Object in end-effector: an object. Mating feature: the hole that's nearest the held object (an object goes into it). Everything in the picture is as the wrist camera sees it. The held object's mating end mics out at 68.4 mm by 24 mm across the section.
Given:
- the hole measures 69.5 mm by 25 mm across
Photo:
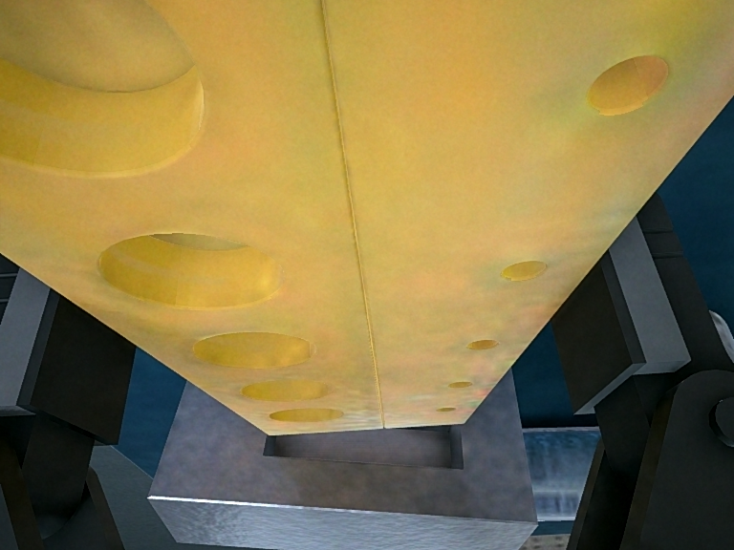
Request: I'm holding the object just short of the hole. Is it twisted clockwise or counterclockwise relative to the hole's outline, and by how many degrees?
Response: Counterclockwise, 6 degrees.
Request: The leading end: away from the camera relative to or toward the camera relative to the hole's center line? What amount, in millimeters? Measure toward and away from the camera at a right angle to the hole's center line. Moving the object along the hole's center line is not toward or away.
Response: 7.9 mm away
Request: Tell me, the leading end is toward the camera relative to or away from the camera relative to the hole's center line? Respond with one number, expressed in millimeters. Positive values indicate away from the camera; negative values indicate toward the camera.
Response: 7.9
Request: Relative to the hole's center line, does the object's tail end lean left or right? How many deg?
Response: 4° left
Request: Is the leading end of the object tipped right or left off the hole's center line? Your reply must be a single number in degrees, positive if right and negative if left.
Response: 4
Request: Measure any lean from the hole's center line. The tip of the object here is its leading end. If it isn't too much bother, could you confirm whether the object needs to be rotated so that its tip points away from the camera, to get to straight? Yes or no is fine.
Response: No
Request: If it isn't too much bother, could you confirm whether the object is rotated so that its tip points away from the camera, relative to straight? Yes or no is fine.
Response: Yes
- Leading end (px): [364, 395]
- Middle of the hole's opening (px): [365, 429]
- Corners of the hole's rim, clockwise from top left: [275, 392], [458, 404], [464, 469], [262, 455]
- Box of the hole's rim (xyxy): [262, 392, 464, 469]
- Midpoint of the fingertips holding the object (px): [333, 189]
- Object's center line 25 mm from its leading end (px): [360, 378]
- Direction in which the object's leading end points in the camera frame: [0.04, 0.42, 0.90]
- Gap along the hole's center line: 9.7 mm
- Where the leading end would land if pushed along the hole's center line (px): [363, 409]
